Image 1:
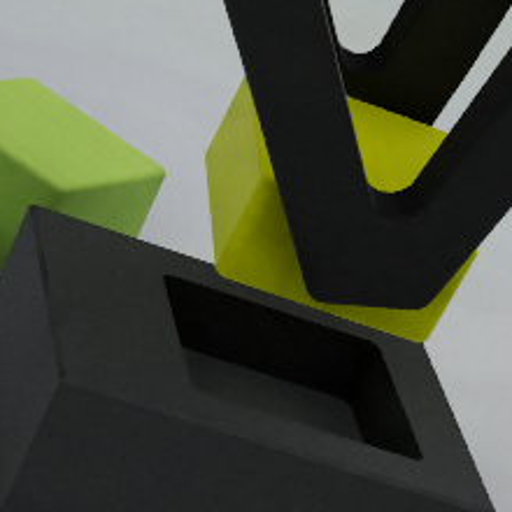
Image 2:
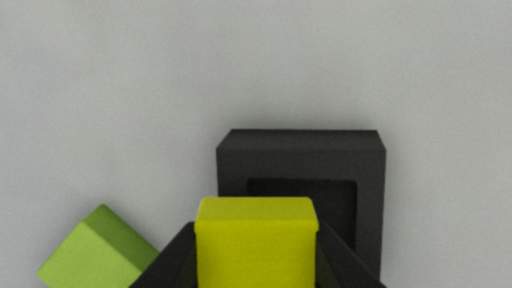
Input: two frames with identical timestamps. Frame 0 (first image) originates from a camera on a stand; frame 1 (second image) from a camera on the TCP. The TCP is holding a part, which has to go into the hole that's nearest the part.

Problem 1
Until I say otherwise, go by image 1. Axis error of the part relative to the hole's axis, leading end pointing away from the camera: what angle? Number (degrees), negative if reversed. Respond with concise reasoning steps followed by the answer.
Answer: Leading end at (311, 249)
10 mm back along its center line: (346, 185)
If it were straight, that would be at (345, 180)
The difference has a component of 3.5 px closer to the camera
At about 2.62 px/mm, that's 3.5 / 2.62 = 1.3 mm
Its tail end leans asin(1.3 / 10) = 7° that way, so its leading end points farther from the camera
Answer: 7

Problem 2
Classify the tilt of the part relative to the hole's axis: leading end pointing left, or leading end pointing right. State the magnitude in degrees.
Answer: Left, 2°

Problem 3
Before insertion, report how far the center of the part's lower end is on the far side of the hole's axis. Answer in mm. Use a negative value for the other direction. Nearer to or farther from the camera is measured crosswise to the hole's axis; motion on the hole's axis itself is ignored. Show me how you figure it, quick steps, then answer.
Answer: Image 1: leading end at (311, 249), hole at (289, 364)
Image 2: leading end at (256, 246), hole at (300, 230)
Let g be the gap along the axis, d the offset away from image 1's camera, and s the offset to the right in image 1
s ≈ -3.8 mm
In image 1 it looks 13.9 mm out along the axis: 0.92 g + 0.38 d = 13.9
In image 2 it looks -11.1 mm across the axis (right is positive): -0.97 d + 0.26 s = -11.1
Solving: g = 10.8 mm, d = 10.4 mm
Answer: 10.4

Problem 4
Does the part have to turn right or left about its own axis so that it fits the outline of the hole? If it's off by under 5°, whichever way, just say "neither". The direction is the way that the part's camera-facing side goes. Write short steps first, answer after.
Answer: Across its leading end, its midline runs from (206, 213) to (414, 285)
Matched to the hole, that would run from (207, 215) to (413, 283)
So it's rolled about 2° left
Answer: neither
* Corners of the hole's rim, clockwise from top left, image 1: (161, 271), (377, 343), (425, 463), (192, 389)
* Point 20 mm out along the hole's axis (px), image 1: (358, 225)
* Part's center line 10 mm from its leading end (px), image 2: (256, 266)
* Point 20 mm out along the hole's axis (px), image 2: (297, 266)
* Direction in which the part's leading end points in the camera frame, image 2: [0.00, -0.27, 0.96]
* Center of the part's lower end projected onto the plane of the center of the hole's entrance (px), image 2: (261, 228)
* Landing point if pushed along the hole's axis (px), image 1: (276, 322)

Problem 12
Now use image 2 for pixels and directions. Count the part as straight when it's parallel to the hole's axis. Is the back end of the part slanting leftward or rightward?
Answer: It slants rightward.

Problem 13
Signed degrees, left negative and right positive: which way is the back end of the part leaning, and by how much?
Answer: +8°
